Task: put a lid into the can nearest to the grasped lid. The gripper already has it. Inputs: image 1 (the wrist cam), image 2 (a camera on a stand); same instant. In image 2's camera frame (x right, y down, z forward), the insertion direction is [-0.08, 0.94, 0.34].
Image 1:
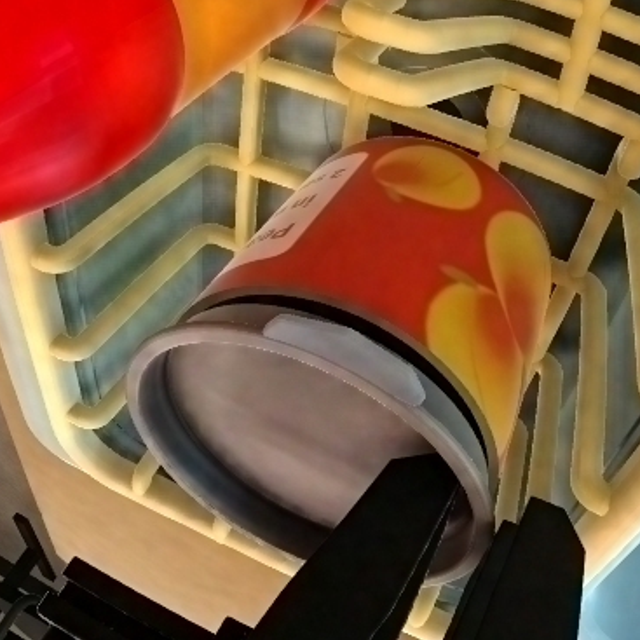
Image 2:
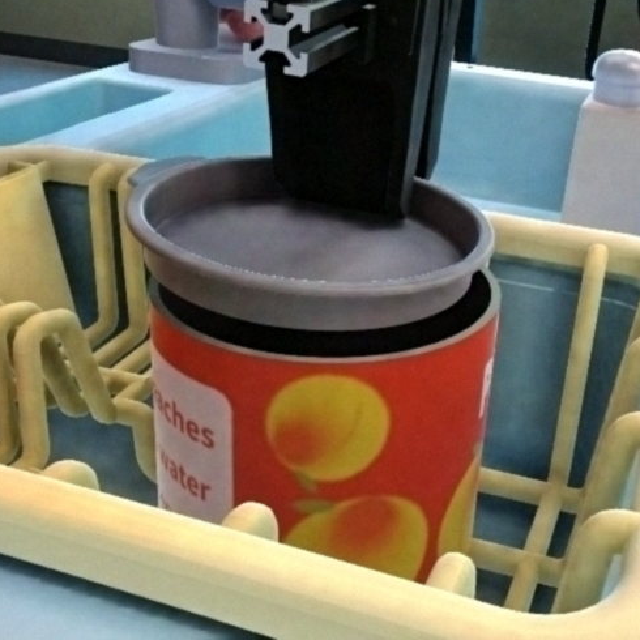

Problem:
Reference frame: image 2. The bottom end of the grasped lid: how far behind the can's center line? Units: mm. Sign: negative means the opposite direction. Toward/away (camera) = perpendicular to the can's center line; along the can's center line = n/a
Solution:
2
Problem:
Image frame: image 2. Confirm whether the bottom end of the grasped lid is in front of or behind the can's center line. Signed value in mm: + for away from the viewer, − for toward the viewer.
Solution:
2
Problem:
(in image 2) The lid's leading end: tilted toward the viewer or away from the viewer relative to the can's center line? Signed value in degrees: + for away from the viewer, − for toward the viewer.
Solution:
1
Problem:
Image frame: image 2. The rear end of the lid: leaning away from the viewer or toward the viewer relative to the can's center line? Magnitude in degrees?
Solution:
Toward, 1 degree
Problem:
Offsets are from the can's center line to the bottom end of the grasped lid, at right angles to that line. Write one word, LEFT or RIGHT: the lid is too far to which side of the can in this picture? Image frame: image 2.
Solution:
LEFT
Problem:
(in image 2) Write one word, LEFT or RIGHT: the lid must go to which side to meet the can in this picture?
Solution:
RIGHT
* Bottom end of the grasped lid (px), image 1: x=317, y=439
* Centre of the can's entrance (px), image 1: x=321, y=433
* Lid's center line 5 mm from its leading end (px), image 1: x=305, y=462
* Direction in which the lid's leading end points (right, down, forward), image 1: [0.43, -0.72, 0.55]
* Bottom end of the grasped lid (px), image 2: x=313, y=254
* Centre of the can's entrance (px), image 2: x=329, y=280
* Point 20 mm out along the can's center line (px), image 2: x=333, y=177
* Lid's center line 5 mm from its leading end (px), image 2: x=315, y=229
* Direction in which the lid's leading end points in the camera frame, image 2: [-0.15, 0.93, 0.34]
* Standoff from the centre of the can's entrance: 4 mm
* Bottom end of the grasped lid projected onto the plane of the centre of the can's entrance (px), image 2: x=312, y=276
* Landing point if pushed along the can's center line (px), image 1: x=327, y=422
